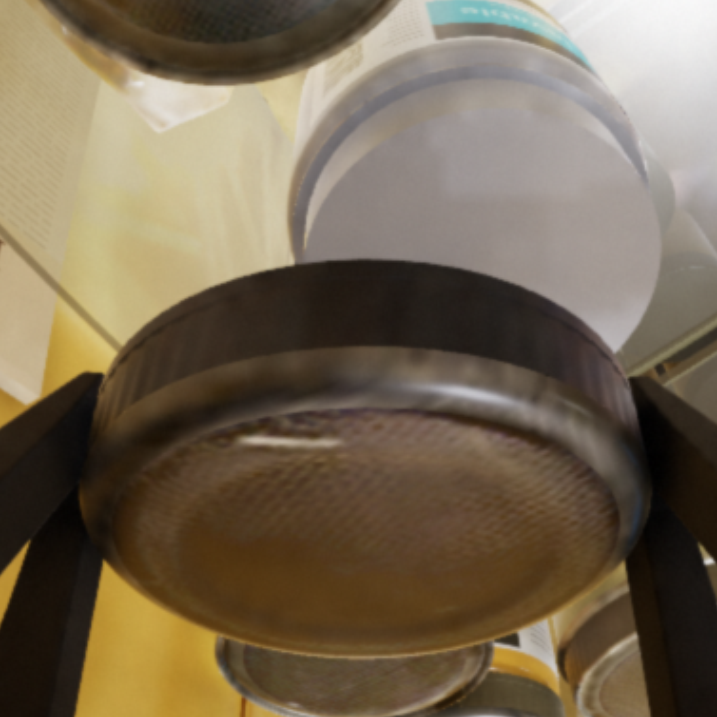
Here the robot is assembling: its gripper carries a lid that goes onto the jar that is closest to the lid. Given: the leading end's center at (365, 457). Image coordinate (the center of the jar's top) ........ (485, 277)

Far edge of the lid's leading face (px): (396, 579)
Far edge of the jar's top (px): (497, 413)
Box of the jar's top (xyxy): [302, 108, 661, 414]
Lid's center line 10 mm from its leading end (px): (365, 522)
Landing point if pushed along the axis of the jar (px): (361, 278)
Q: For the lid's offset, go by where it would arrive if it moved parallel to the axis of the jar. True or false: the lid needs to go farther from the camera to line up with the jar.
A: True
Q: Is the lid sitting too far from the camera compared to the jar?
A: No
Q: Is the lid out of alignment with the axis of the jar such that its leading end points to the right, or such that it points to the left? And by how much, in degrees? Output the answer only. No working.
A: 2° right
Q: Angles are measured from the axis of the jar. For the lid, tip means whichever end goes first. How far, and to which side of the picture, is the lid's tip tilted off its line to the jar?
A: 2° to the right
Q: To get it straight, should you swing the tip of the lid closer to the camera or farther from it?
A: farther
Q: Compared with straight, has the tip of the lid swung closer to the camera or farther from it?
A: closer
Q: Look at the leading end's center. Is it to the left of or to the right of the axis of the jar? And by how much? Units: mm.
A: 20.5 mm left
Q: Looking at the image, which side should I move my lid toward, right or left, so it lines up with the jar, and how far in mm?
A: Right, 20.5 mm
